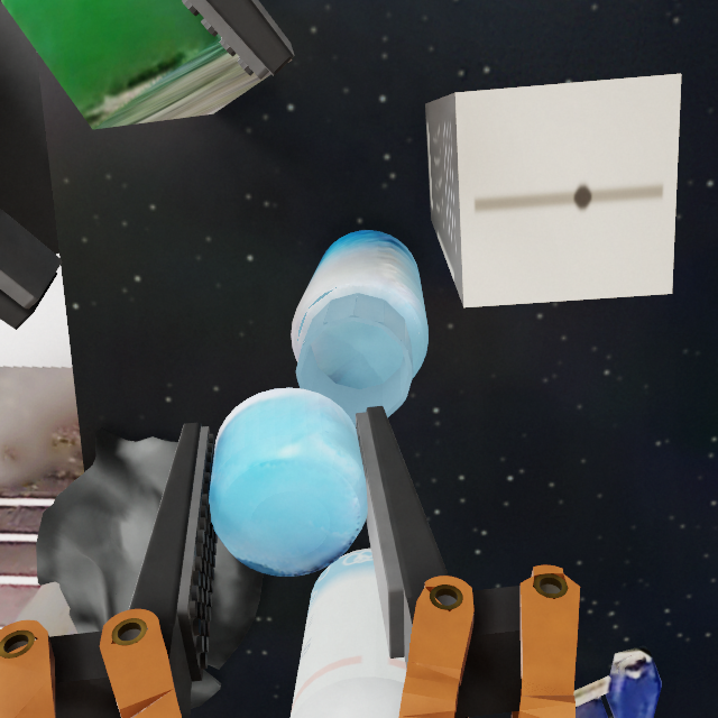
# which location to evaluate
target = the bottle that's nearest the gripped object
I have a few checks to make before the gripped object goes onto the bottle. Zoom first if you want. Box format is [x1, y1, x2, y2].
[130, 220, 540, 630]
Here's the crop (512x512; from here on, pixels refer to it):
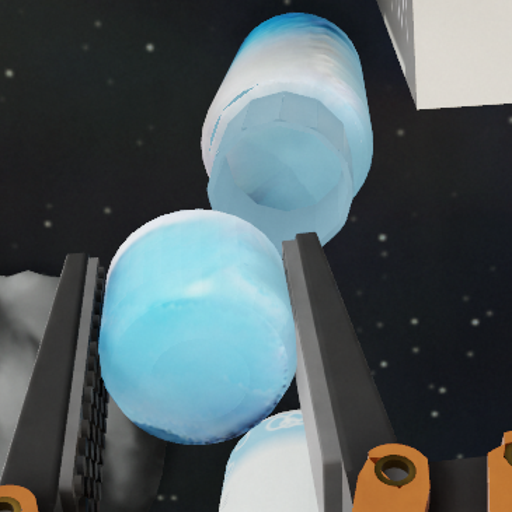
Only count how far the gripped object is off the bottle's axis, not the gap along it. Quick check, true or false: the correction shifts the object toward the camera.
True
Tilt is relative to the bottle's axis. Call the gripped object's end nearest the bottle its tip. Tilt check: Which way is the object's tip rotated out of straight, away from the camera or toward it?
The tip is rotated 4° toward the camera.
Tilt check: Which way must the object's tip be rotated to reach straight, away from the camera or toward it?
The tip must be rotated 4° away from the camera.
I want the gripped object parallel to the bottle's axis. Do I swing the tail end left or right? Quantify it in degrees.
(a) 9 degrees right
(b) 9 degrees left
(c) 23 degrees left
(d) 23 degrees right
b
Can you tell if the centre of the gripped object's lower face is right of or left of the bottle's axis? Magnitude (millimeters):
left, 12.5 mm
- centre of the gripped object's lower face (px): (197, 290)
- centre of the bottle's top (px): (280, 191)
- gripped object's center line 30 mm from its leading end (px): (199, 372)
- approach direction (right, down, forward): [0.04, -0.30, 0.95]
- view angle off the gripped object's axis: 30 degrees
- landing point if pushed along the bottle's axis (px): (206, 262)
